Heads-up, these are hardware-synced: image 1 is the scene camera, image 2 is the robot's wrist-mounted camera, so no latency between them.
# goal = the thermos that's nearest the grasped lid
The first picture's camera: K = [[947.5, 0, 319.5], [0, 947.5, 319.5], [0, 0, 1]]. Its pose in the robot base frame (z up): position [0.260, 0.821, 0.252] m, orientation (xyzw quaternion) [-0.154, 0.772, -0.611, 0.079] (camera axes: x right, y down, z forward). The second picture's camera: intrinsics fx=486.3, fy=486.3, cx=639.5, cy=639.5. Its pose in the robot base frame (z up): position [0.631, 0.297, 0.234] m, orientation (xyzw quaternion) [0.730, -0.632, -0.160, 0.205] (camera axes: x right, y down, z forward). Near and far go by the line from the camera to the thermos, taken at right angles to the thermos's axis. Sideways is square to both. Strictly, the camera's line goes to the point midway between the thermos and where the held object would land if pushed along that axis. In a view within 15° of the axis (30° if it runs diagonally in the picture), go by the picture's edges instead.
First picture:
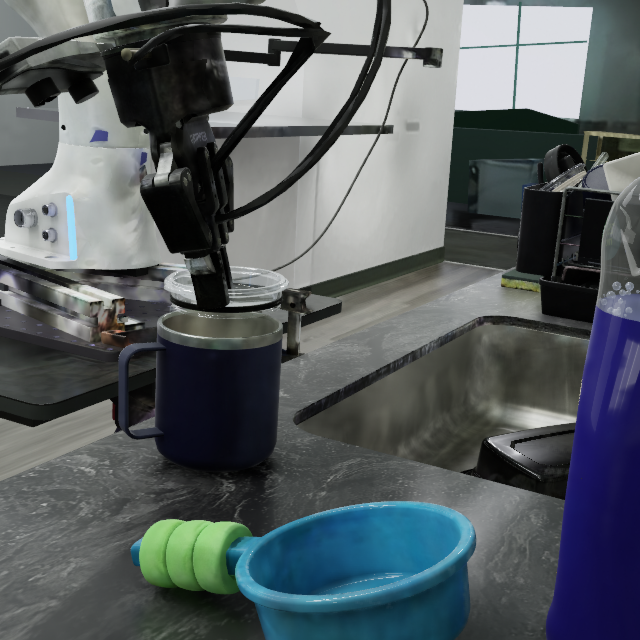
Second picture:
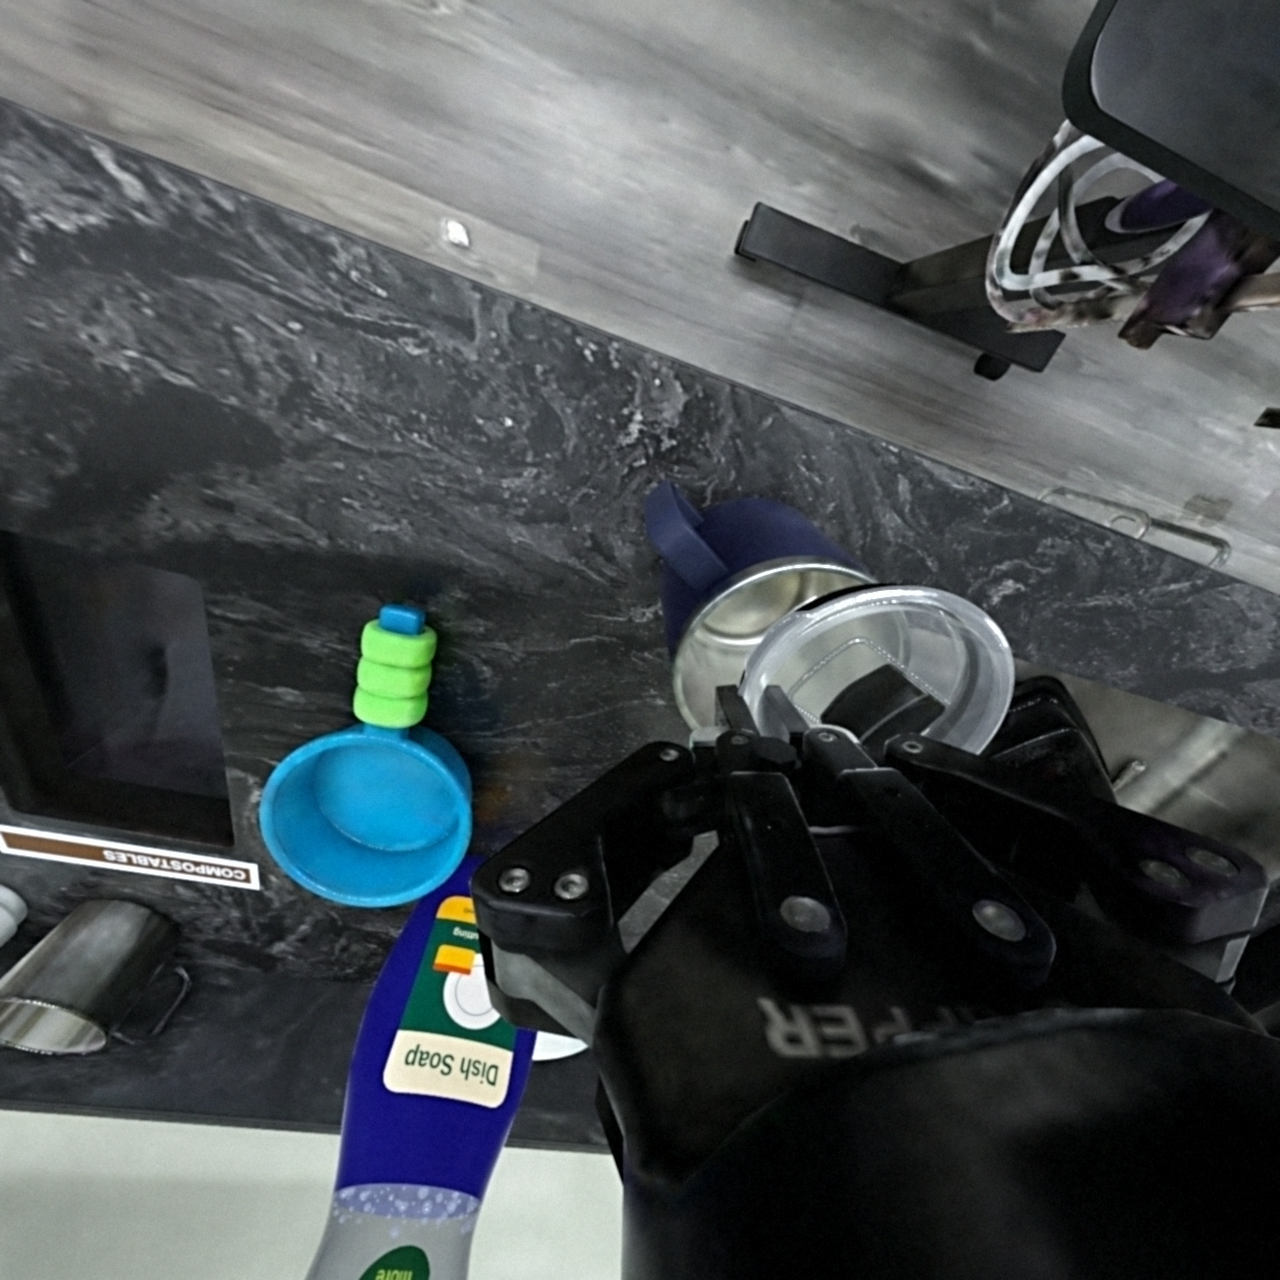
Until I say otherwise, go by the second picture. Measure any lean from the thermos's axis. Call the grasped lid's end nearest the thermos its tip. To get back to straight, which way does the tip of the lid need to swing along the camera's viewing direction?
Toward the camera
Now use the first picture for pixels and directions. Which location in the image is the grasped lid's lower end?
[226, 307]
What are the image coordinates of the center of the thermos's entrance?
[220, 322]
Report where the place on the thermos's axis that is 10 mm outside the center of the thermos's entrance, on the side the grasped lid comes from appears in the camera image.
[221, 308]
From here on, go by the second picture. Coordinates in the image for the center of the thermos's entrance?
[791, 675]
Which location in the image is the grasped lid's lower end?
[847, 681]
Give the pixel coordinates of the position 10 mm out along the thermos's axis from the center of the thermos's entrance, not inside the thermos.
[799, 690]
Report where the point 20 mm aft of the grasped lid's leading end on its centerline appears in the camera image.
[870, 715]
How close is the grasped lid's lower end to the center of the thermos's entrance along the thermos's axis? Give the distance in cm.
0.67 cm
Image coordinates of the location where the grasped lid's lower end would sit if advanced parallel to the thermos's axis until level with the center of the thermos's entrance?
[840, 671]
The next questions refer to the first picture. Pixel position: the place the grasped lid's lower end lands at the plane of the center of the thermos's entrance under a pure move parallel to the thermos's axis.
[226, 316]
